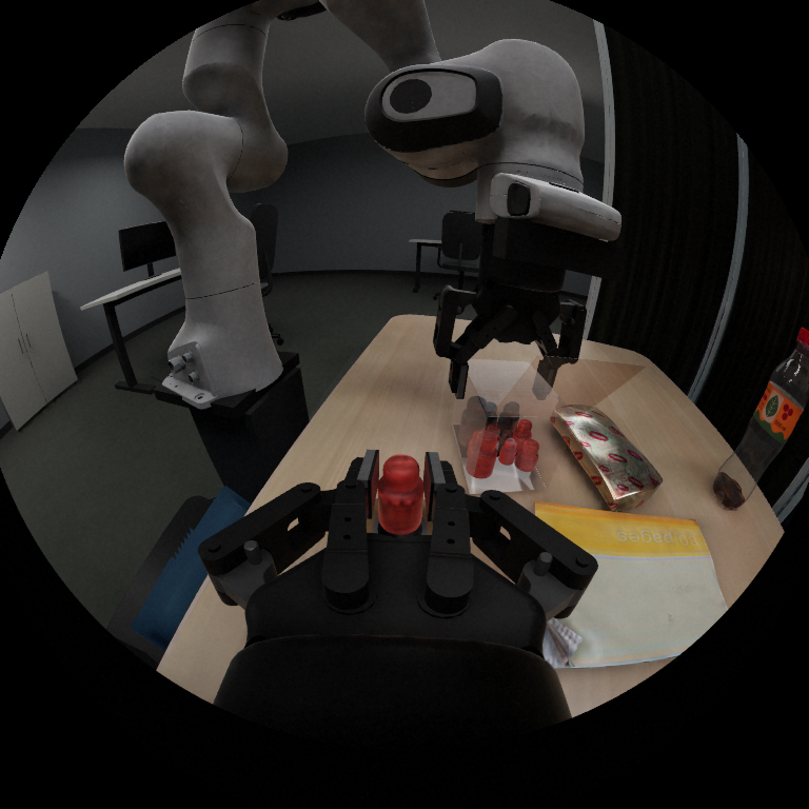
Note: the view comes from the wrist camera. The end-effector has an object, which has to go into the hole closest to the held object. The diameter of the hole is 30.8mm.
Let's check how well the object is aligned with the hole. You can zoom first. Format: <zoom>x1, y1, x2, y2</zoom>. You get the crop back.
<zoom>320, 460, 470, 610</zoom>
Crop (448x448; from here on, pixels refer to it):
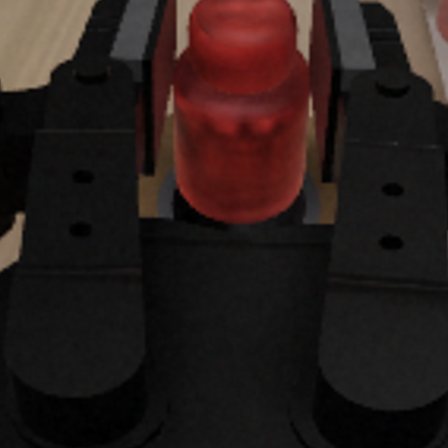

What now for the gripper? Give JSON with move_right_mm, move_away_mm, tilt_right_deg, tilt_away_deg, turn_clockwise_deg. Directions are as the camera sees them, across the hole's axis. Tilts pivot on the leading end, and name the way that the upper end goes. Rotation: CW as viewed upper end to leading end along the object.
{"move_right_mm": 0.1, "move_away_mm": -3.5, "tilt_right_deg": 0, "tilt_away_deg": 0, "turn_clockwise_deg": 0}

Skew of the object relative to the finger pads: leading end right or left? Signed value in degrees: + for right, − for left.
1
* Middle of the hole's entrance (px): (238, 204)
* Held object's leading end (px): (239, 172)
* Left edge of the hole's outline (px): (171, 200)
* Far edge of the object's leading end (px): (241, 123)
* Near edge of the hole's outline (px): (236, 261)
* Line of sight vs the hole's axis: 33 degrees
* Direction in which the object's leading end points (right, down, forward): [-0.02, 0.84, 0.54]
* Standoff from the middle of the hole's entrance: 0.0079 m
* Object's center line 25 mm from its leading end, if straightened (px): (242, 104)
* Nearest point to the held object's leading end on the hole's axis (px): (239, 185)
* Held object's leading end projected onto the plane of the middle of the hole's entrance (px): (239, 191)
